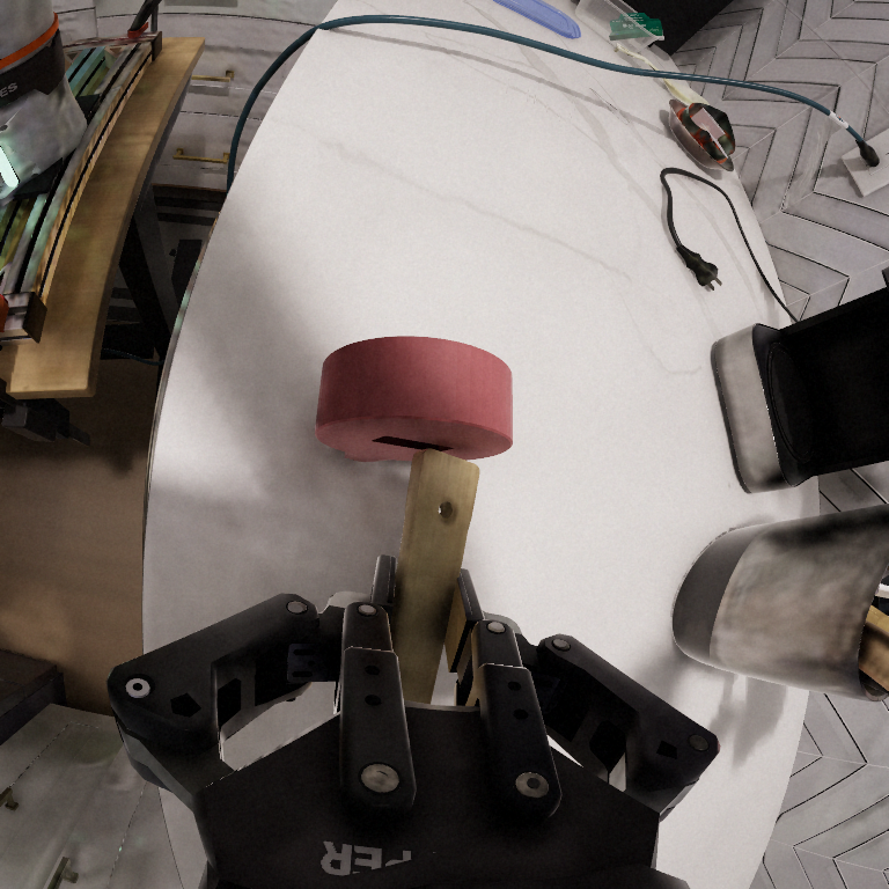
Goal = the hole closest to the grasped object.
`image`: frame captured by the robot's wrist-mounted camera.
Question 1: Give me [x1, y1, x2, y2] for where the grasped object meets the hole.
[260, 370, 570, 680]
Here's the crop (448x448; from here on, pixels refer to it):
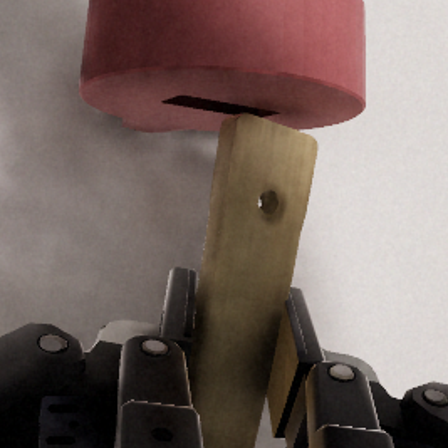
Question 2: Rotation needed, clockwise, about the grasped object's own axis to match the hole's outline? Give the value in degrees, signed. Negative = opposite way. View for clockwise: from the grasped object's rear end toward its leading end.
0
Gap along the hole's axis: 3 mm
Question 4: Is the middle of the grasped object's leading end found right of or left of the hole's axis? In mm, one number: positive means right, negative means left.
13
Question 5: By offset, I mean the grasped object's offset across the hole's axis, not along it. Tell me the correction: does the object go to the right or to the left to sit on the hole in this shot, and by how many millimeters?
To the left, 13 millimeters
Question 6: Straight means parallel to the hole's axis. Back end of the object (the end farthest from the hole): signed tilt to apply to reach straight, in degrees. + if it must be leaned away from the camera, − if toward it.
4°
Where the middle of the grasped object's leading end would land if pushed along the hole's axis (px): [272, 111]
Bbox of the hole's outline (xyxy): [159, 94, 282, 119]
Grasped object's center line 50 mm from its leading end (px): [240, 329]
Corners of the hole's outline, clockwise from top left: [159, 102], [180, 94], [282, 112], [257, 119]
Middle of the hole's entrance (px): [221, 107]
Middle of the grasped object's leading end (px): [272, 125]
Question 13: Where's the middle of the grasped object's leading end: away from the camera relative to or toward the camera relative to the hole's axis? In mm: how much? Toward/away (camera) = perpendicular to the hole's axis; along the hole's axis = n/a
Away, 2 mm
